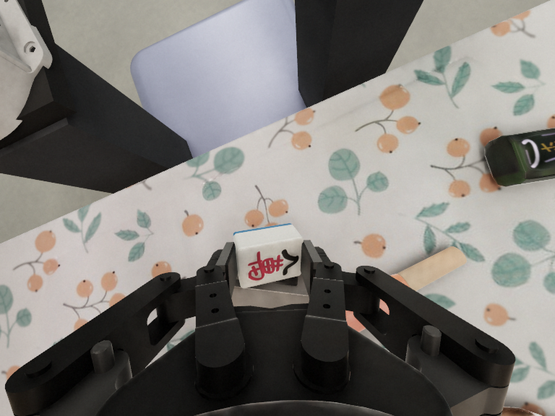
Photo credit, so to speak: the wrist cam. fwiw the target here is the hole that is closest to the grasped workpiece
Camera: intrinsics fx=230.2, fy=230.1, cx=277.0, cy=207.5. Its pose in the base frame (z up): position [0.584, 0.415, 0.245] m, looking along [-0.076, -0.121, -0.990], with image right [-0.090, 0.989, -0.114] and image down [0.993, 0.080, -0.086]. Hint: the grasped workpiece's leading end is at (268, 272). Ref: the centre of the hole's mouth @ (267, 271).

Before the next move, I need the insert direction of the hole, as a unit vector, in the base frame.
[0.87, 0.00, -0.49]
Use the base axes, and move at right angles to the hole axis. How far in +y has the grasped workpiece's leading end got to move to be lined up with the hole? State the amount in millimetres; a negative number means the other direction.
-1
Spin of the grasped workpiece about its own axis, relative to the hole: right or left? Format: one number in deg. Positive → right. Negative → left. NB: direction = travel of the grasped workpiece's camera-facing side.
26
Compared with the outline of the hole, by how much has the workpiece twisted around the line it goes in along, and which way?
Anticlockwise, 26°.
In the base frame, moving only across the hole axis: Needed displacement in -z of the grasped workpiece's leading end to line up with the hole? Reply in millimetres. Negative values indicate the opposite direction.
2
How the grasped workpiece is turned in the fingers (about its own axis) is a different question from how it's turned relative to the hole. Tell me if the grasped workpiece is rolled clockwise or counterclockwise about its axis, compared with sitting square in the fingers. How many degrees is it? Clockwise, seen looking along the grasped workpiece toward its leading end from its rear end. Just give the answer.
Counterclockwise, 15°
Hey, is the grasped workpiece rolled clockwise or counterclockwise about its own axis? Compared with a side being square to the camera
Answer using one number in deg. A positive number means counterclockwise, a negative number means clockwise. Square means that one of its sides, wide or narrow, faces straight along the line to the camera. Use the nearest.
15
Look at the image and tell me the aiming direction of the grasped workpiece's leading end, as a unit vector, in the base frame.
[0.86, 0.02, -0.51]
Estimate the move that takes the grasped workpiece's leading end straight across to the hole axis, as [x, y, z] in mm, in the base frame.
[-1.3, -0.8, -2.2]
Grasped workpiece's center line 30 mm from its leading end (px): (267, 237)
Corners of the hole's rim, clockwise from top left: (242, 258), (299, 264), (297, 286), (233, 278)
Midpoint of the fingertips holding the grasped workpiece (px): (269, 257)
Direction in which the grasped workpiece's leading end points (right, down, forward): [0.00, 0.90, 0.43]
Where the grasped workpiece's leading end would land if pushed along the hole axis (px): (268, 273)
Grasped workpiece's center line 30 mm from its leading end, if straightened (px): (268, 236)
